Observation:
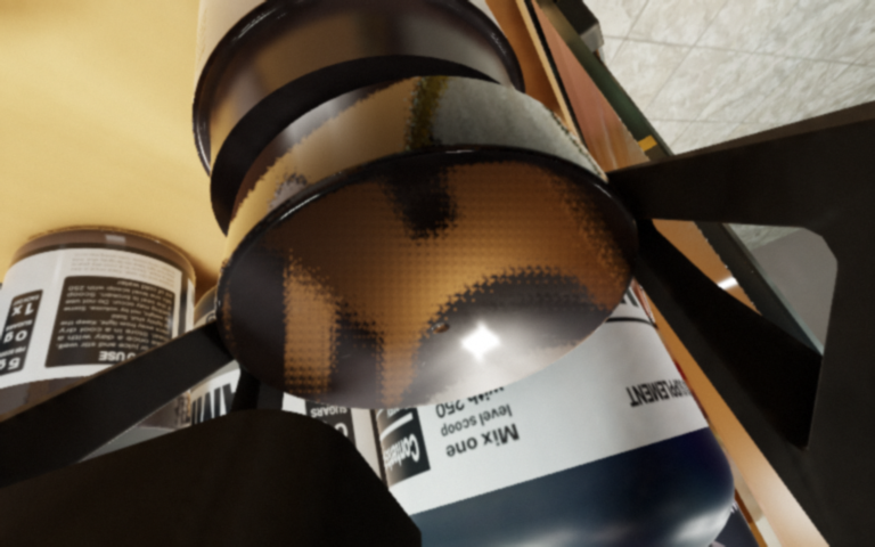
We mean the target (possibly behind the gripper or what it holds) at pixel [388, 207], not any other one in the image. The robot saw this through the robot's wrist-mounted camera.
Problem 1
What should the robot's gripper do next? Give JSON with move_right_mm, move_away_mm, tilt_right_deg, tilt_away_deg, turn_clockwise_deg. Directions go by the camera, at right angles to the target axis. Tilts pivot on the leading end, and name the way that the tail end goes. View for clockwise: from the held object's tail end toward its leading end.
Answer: {"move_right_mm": -6.0, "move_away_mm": -6.6, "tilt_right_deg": 3, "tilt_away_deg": 10, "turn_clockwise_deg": 0}
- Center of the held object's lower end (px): [423, 250]
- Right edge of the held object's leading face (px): [590, 212]
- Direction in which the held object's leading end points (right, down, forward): [-0.18, -0.75, 0.63]
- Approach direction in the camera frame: [-0.25, -0.84, 0.48]
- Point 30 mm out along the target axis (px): [413, 306]
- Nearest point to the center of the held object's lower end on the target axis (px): [397, 243]
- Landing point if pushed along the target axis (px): [413, 216]
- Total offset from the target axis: 8.9 mm
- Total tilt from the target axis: 11°
